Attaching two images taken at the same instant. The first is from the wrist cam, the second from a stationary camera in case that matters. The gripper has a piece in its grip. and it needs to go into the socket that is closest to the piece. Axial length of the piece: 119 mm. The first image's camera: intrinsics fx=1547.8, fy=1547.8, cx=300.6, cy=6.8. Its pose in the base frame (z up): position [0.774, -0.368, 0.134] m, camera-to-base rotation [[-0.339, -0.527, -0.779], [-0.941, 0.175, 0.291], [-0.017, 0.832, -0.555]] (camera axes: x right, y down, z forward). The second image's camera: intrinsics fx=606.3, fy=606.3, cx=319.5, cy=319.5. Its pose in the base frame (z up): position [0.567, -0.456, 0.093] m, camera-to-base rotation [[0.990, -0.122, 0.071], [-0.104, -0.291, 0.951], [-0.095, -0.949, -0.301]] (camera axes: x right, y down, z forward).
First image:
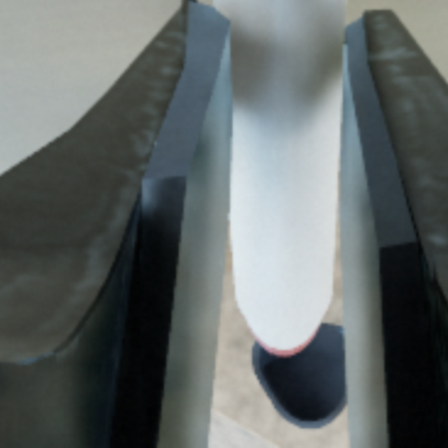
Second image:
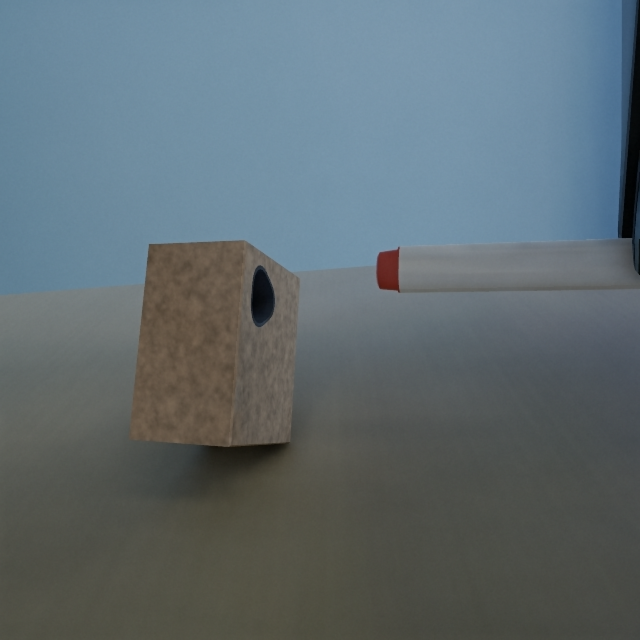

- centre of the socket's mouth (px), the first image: [308, 369]
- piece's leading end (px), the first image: [284, 319]
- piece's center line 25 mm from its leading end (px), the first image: [283, 235]
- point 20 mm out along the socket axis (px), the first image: [317, 318]
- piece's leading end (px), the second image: [378, 271]
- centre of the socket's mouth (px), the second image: [262, 297]
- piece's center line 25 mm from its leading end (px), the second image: [474, 269]
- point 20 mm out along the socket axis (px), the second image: [331, 296]
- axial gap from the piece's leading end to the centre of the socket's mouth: 32.2 mm
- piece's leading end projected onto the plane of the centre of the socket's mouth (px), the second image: [267, 274]
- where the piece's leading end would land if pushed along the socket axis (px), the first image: [273, 403]

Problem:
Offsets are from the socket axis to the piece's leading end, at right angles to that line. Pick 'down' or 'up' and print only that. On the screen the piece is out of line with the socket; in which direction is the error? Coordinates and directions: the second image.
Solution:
up

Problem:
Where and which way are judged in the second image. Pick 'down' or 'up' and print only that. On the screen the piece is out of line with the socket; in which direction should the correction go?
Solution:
down

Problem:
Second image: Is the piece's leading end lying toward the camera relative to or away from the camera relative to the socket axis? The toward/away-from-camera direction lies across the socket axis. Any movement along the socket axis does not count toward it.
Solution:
away

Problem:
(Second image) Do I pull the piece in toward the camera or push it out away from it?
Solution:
Pull it in toward the camera, 3.6 mm.

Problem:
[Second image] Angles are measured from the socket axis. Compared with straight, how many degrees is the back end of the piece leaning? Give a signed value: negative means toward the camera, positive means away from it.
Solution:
+3°

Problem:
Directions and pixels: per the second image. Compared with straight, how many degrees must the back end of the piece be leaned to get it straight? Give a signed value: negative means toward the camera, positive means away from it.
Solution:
-3°

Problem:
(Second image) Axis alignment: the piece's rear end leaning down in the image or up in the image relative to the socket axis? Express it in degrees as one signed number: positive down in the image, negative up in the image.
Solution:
0

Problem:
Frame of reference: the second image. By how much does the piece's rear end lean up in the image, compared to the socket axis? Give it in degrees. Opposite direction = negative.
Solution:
0

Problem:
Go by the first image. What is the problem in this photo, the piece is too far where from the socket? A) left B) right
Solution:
A

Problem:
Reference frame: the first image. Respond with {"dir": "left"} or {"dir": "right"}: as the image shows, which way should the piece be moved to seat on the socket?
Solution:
{"dir": "right"}
